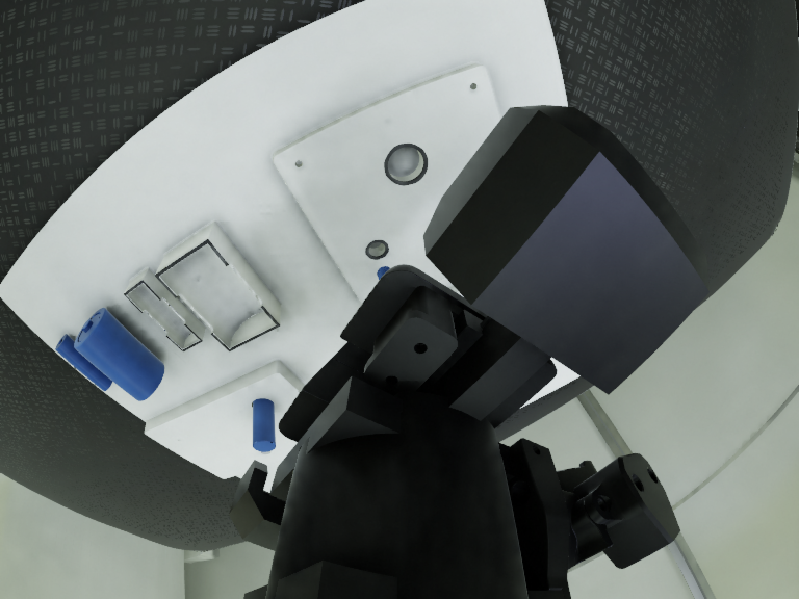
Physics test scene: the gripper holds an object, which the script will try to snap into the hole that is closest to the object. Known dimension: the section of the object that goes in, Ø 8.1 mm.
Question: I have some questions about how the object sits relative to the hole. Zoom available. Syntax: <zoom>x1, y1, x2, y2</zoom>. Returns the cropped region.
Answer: <zoom>320, 200, 430, 310</zoom>
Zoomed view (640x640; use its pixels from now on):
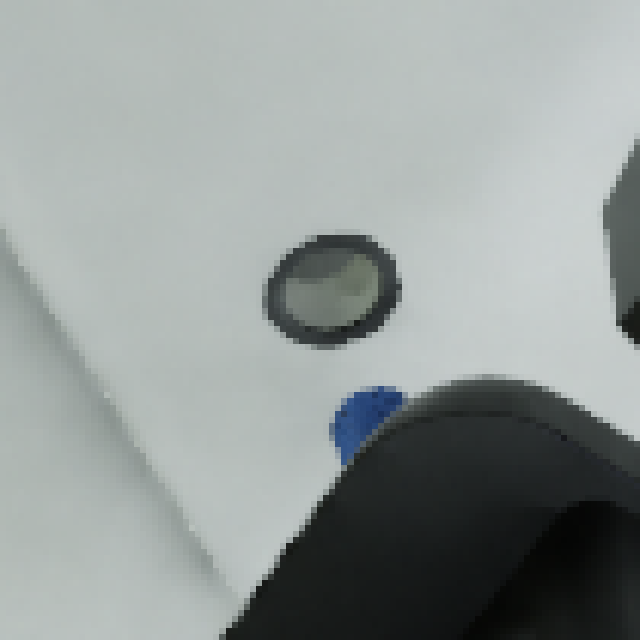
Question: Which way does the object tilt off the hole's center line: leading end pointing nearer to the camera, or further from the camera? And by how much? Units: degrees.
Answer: Unclear from this view: somewhere between 33° nearer and 2° nearer. A closer look or another angle would help.
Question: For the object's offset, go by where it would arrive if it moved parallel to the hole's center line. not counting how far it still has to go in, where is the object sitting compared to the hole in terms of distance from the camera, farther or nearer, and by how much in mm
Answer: farther, 5.7 mm
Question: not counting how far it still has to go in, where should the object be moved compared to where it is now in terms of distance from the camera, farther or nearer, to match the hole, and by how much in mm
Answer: nearer, 5.7 mm
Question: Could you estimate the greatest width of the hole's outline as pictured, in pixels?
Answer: 99
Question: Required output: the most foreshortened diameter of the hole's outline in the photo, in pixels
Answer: 81
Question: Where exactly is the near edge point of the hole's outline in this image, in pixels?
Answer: (318, 252)
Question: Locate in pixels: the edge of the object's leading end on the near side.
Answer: (362, 390)
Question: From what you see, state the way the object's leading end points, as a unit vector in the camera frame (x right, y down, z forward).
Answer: [-0.32, -0.66, 0.68]
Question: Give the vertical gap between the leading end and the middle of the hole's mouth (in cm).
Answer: 1.38
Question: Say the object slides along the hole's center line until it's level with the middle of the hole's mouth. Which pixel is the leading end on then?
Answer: (344, 341)
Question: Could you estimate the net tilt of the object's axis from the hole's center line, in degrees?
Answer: 7
